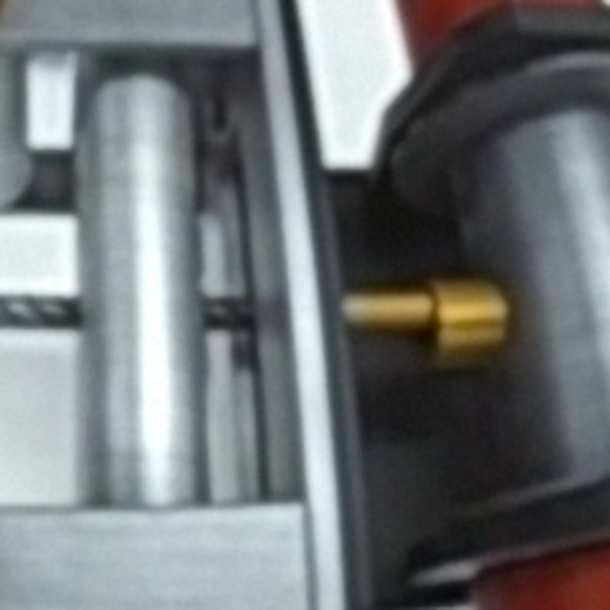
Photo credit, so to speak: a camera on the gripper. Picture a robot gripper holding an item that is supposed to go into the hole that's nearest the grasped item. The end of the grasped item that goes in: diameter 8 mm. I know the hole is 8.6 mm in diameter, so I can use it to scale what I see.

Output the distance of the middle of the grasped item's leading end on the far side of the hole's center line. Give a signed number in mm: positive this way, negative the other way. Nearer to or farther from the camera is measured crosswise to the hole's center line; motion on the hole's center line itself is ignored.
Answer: -4

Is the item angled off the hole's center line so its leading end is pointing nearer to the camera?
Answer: no

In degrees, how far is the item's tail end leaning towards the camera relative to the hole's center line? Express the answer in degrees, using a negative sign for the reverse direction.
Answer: 3

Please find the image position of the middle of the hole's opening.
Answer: (424,325)

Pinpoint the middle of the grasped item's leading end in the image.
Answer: (427,309)

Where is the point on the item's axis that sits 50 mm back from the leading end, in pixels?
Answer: (217,314)

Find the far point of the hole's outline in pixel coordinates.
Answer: (417,325)

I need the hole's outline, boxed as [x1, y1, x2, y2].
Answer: [417, 305, 431, 345]

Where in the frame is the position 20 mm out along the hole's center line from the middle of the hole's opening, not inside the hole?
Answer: (344,328)

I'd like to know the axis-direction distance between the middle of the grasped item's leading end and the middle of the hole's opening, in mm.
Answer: 1 mm

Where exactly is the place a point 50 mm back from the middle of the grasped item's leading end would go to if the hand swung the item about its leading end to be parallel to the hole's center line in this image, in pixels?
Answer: (214,315)

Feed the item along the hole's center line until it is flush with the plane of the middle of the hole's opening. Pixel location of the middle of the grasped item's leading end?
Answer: (431,309)
